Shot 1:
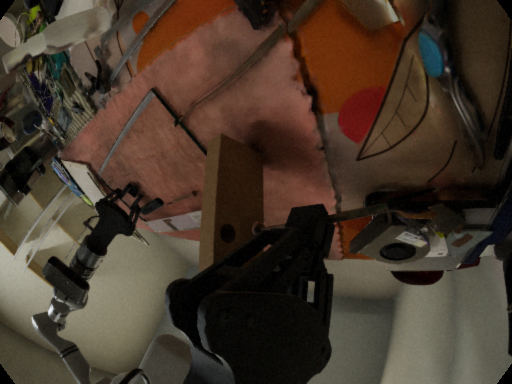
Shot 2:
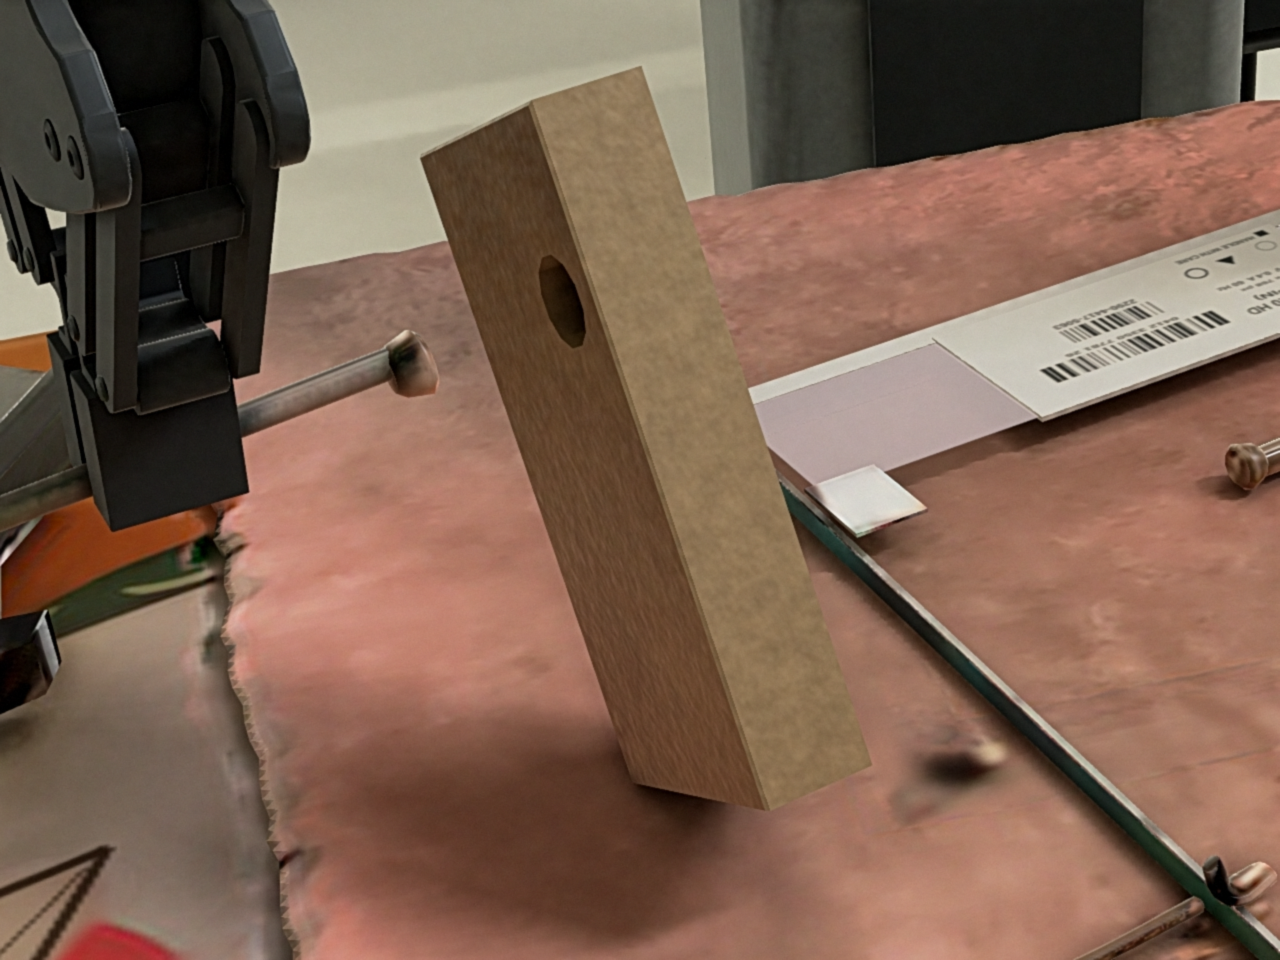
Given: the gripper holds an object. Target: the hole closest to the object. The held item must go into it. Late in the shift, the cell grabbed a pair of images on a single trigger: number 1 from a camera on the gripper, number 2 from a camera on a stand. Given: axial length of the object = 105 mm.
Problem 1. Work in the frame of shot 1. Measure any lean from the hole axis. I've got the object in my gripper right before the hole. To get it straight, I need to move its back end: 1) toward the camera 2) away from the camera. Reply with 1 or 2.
1
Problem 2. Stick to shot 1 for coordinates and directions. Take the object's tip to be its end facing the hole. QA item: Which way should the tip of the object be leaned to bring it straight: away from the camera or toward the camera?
The tip should be leaned 5° away from the camera.
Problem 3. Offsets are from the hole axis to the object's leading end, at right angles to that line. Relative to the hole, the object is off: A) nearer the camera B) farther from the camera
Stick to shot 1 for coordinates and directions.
B
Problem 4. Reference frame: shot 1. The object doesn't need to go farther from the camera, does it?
No, it doesn't.
